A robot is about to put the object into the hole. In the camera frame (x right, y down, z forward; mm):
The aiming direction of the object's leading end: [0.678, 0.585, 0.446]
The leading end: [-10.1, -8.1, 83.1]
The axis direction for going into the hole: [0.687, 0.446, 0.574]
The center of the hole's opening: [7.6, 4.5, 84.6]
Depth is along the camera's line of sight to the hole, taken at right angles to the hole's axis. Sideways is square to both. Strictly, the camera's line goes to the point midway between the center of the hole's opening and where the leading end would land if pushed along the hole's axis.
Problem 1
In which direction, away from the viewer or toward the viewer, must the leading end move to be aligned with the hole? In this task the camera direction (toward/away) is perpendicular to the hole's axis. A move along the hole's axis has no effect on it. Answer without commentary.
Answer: Toward
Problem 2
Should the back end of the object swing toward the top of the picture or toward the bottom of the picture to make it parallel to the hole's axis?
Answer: Down
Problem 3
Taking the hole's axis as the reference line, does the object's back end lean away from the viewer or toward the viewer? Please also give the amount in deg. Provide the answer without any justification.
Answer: Away, 8.4°
